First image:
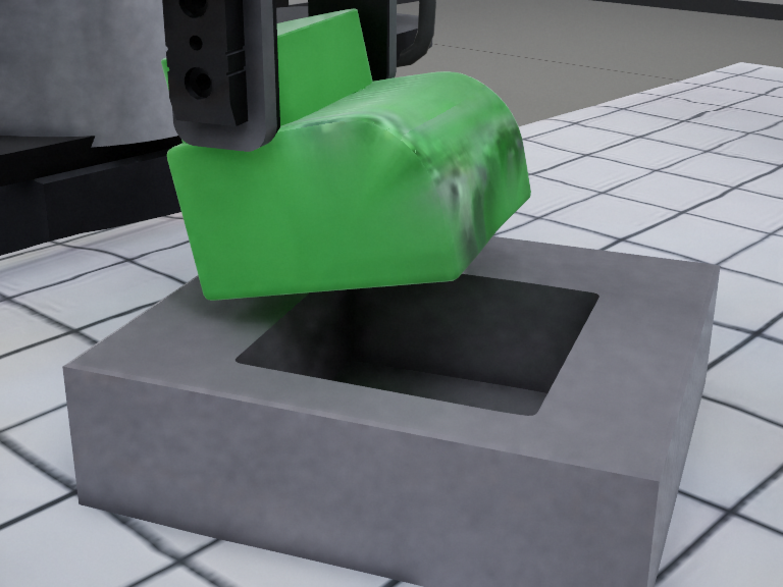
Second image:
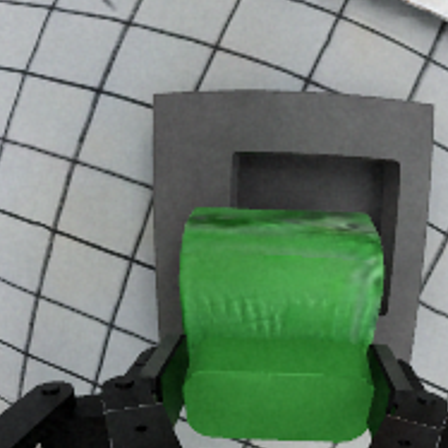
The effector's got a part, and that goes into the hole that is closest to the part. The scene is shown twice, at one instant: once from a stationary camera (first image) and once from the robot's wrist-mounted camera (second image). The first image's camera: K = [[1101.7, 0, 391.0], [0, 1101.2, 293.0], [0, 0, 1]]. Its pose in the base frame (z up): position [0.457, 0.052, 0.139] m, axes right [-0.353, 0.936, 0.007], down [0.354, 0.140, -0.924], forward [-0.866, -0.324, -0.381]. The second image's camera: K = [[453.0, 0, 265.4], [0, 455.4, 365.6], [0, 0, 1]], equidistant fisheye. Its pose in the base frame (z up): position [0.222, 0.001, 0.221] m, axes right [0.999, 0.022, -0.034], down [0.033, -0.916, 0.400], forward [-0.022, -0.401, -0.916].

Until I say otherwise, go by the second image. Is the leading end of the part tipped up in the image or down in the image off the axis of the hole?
up
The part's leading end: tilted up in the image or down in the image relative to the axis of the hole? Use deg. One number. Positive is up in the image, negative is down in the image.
13.1
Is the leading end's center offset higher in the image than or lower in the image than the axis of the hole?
lower
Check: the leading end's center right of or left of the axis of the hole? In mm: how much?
left, 14.5 mm
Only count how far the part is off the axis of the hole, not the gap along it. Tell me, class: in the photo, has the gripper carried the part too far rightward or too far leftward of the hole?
It has carried it too far leftward.
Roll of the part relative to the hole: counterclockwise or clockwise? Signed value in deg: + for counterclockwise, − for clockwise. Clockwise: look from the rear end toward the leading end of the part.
-0.4
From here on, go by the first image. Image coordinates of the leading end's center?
[376, 247]
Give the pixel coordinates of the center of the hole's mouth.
[427, 325]
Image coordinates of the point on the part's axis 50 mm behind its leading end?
[330, 42]
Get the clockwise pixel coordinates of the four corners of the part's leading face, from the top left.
[200, 303], [316, 220], [534, 196], [457, 283]
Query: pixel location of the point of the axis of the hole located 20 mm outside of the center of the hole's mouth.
[429, 243]
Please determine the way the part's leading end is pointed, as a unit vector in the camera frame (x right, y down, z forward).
[0.21, 0.93, 0.30]
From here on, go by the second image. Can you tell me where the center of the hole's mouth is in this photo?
[313, 236]
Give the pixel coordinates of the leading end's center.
[277, 285]
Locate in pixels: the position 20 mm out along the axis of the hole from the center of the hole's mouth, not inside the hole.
[317, 243]
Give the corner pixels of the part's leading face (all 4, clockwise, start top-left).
[192, 205], [368, 212], [349, 354], [201, 348]
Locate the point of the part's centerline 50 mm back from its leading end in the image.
[275, 360]
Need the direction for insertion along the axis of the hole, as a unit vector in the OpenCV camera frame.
[0.03, -0.40, 0.92]
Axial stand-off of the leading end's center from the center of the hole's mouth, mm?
11.9 mm
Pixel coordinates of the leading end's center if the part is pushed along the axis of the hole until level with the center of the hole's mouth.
[278, 278]
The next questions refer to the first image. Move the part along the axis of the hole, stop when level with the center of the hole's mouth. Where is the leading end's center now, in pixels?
[376, 292]
